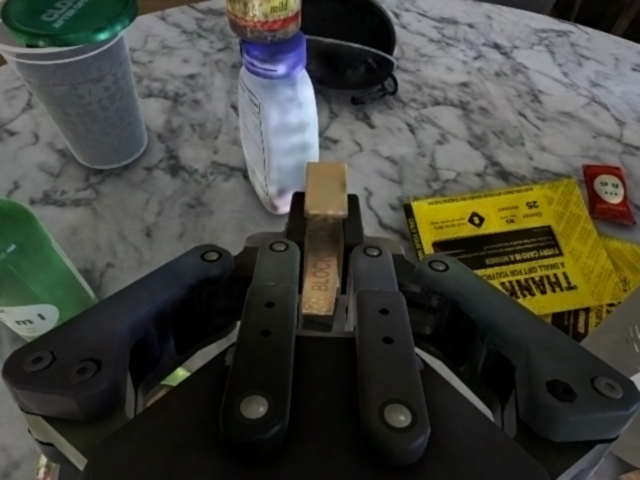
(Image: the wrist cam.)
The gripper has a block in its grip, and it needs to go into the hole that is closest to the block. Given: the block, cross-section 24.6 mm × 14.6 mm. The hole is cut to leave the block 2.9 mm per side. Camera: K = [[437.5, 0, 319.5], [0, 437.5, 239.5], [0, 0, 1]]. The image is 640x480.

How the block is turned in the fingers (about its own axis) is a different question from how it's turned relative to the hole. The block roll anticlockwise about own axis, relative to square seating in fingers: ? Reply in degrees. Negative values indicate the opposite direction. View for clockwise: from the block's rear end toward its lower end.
0.9
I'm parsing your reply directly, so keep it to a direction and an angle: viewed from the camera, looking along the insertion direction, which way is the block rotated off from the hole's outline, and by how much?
counterclockwise 12.7°
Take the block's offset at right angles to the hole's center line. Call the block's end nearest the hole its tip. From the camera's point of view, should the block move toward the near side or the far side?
Toward the far side.
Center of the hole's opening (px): (315, 317)
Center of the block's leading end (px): (317, 292)
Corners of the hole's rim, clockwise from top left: (305, 290), (339, 298), (327, 347), (290, 337)
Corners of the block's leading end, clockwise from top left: (303, 270), (332, 271), (332, 315), (301, 314)
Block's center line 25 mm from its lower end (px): (320, 264)
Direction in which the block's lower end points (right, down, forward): [-0.04, 0.59, 0.81]
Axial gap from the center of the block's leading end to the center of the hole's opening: 34 mm
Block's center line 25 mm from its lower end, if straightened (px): (320, 264)
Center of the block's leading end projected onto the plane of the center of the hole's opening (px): (315, 322)
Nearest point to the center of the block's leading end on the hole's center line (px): (318, 286)
